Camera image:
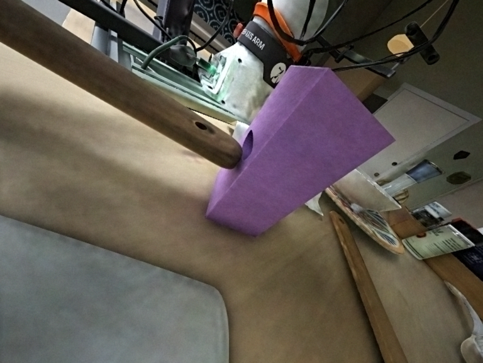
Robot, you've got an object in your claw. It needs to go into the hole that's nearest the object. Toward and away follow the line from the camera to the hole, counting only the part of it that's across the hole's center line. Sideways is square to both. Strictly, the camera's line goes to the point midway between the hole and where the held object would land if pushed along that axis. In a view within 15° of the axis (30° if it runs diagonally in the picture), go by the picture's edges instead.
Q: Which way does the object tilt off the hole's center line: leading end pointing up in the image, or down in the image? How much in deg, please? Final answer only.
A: 1° down
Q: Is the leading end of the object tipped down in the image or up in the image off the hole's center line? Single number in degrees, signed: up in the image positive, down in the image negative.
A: -1
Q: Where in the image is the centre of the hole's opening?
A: [246, 145]
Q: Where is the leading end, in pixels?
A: [237, 159]
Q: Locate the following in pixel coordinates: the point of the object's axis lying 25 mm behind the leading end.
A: [195, 133]
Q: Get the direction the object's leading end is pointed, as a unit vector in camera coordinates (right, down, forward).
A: [0.83, 0.45, 0.33]
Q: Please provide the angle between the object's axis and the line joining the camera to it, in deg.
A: 76
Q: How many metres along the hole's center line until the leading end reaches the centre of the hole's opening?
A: 0.001 m
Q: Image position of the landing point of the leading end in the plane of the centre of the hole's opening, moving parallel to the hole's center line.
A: [239, 160]
